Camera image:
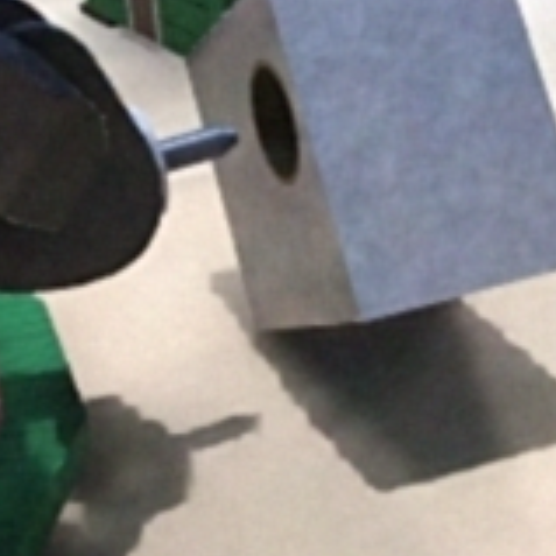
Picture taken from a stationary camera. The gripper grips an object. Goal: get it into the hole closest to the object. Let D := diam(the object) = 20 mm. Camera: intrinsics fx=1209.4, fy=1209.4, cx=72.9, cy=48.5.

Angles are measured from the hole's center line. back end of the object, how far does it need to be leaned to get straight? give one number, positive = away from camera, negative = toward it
+3°

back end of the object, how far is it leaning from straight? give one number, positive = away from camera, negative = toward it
-3°
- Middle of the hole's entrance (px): [273, 122]
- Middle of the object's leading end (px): [236, 136]
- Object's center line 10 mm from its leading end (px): [185, 150]
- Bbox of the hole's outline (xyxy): [251, 66, 297, 179]
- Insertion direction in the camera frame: [0.96, -0.19, 0.19]
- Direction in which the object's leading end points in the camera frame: [0.94, -0.24, 0.25]
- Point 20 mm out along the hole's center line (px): [170, 145]
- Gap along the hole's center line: 8.2 mm
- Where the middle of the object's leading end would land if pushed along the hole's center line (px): [278, 126]
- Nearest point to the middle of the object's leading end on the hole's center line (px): [231, 132]
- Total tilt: 5°
